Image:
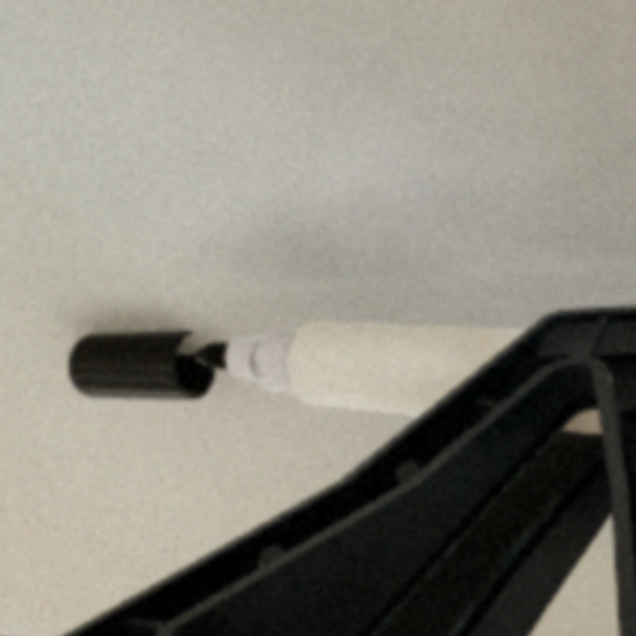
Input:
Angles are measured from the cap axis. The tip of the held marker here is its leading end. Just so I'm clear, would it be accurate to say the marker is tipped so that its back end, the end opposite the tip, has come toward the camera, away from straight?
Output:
Yes

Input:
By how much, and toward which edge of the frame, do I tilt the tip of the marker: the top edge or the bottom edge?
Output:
3.8° toward the bottom edge

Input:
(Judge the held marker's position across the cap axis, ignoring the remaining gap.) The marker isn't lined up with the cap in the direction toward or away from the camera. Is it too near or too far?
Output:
Too near

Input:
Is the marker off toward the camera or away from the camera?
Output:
toward the camera

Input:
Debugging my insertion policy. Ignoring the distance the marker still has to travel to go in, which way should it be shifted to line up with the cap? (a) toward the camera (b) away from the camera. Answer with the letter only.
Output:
b

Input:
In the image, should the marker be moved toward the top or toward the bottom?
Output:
Bottom

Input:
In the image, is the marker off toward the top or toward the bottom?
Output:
Top

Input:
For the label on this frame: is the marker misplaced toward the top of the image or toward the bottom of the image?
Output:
Top
